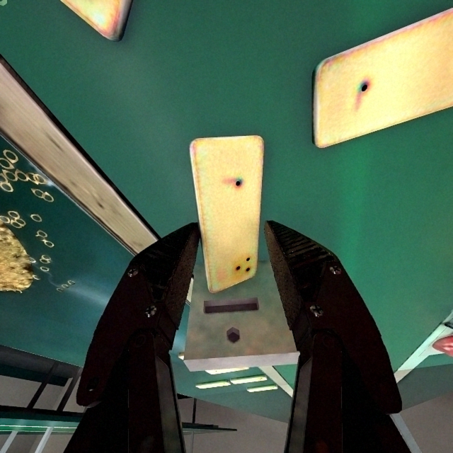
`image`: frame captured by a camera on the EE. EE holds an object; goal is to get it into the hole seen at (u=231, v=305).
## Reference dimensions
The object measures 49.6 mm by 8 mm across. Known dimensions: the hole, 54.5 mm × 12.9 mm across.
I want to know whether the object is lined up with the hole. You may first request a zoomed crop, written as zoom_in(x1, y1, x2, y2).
zoom_in(110, 110, 360, 360)
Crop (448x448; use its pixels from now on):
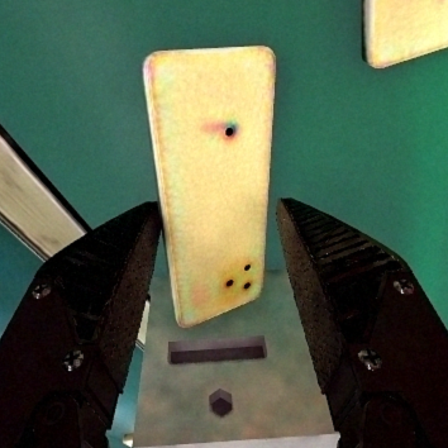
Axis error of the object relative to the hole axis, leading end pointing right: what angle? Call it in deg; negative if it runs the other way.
0
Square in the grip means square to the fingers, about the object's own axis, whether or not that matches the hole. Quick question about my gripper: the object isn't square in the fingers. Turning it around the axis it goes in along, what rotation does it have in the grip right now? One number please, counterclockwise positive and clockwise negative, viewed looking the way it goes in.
28°
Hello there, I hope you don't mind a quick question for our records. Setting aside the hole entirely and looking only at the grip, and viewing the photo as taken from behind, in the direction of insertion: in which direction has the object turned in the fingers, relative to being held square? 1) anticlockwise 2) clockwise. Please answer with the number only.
1
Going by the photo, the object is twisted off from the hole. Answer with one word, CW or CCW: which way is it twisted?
CCW
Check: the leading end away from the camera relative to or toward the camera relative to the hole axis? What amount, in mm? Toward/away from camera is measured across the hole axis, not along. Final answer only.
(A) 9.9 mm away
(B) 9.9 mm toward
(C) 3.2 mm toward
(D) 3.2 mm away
A
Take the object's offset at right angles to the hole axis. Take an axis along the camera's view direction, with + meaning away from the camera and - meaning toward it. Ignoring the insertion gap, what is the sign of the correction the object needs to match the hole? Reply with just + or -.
-
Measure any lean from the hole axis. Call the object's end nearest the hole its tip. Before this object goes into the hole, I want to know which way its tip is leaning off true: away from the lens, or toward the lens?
Toward the lens
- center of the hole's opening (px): (217, 349)
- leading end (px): (220, 308)
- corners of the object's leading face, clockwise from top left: (178, 320), (252, 289), (260, 298), (183, 331)
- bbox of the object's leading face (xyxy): [178, 289, 260, 331]
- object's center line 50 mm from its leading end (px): (218, 229)
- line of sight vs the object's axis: 43°
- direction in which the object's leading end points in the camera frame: [0.04, 0.88, 0.48]
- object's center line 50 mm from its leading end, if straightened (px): (219, 240)
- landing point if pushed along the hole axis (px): (221, 332)
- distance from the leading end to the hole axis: 10.3 mm
